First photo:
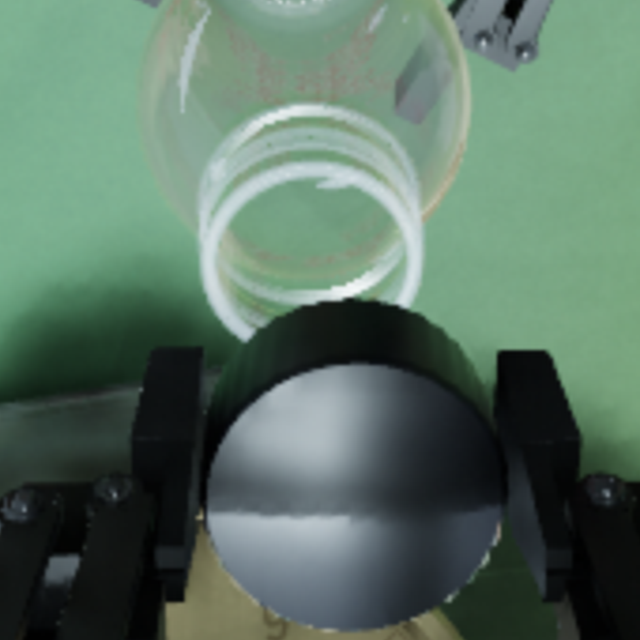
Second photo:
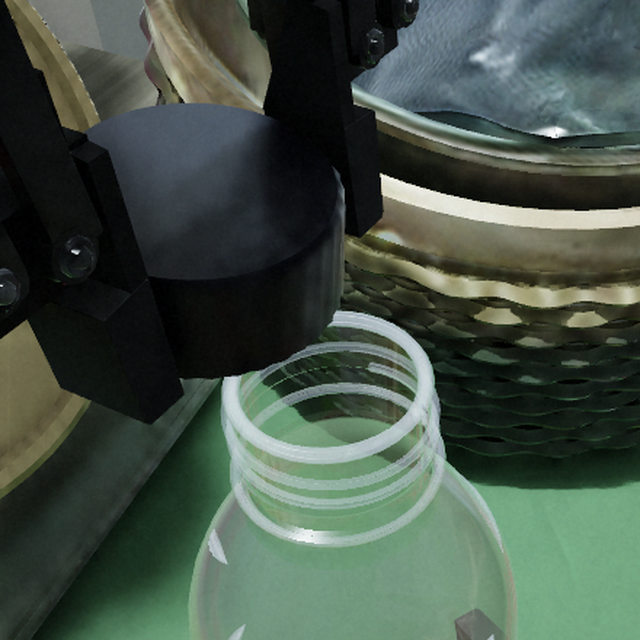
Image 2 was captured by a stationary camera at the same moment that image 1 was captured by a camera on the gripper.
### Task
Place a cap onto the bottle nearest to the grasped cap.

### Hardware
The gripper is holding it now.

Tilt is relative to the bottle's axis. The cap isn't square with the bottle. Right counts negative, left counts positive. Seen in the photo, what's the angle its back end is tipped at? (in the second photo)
-5°
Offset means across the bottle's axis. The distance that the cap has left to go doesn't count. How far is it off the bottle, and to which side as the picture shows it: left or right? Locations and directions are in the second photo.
15.6 mm to the left
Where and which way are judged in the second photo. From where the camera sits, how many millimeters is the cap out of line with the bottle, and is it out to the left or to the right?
15.6 mm, to the left
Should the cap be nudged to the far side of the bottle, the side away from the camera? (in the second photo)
No
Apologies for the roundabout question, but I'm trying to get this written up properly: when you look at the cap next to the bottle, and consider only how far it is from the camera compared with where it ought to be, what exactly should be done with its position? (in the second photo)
Move it closer to the camera
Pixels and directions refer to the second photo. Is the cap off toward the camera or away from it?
away
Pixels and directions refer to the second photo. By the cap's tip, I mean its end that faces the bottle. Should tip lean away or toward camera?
toward
